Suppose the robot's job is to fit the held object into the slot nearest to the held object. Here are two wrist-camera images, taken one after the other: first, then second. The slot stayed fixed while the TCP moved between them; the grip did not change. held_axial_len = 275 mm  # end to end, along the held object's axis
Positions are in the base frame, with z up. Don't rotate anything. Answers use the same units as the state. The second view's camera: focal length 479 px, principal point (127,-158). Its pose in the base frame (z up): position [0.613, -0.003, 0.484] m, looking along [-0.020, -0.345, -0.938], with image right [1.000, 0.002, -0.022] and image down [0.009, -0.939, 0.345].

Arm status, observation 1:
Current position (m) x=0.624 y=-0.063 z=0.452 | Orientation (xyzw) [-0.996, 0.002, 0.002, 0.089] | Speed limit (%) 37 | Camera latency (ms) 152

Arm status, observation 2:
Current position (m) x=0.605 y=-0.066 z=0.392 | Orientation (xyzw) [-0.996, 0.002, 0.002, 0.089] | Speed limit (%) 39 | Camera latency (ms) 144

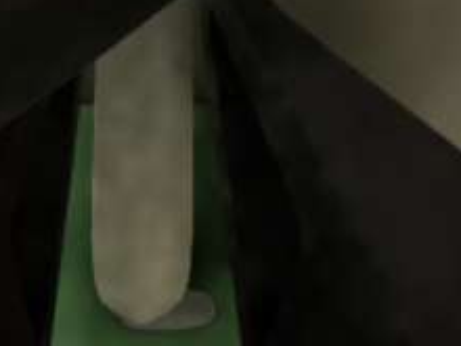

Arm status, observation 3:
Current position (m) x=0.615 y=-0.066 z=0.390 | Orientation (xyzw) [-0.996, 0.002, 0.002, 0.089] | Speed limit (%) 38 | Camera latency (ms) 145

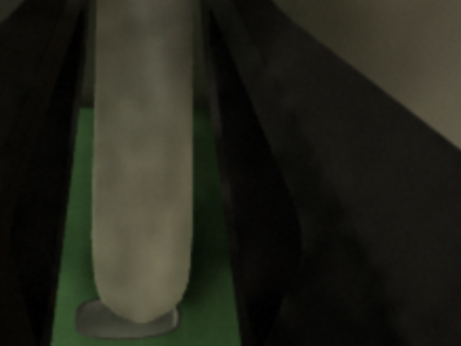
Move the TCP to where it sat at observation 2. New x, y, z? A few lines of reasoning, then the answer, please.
Now at x=0.615 y=-0.066 z=0.390
Move by x=-0.010 y=0.000 z=0.002
x: 0.615 - 0.010 = 0.605
y: -0.066 + 0.000 = -0.066
z: 0.390 + 0.002 = 0.392
Final answer: x=0.605 y=-0.066 z=0.392
